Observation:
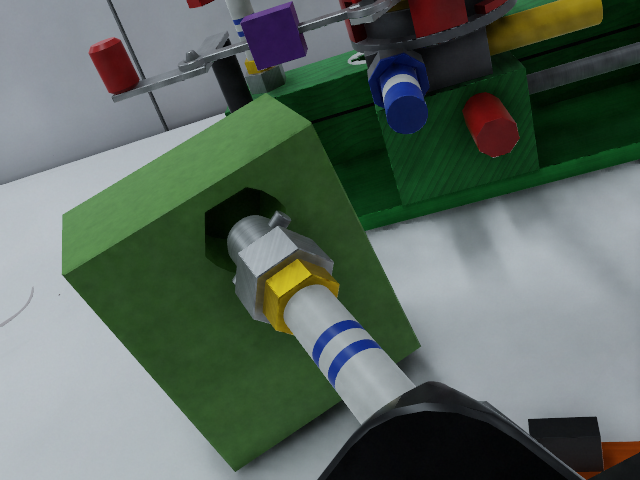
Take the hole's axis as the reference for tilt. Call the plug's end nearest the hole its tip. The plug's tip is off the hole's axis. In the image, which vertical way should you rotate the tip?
Down
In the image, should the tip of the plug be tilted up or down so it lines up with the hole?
down
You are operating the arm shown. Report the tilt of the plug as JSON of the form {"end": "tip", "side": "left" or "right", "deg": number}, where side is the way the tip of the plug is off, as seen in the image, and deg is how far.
{"end": "tip", "side": "left", "deg": 8}
